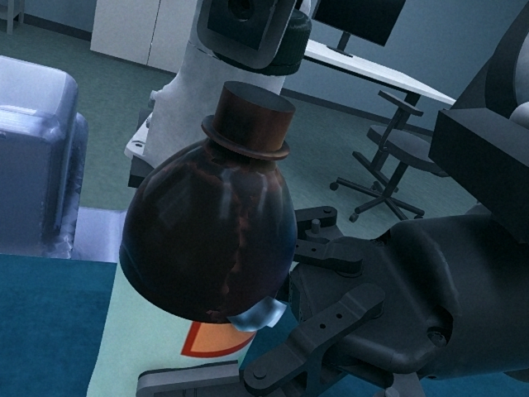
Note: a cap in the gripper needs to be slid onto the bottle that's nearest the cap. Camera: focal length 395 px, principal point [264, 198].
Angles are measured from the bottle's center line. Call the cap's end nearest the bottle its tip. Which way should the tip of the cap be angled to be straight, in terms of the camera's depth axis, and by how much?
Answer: Toward the camera, 8°
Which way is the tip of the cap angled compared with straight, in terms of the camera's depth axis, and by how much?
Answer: Away from the camera, 8°
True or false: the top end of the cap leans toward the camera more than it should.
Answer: True
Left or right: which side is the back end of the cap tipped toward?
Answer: Left
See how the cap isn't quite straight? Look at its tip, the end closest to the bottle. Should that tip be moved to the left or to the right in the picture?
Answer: Left
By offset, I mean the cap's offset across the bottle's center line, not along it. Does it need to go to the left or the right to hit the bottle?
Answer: right
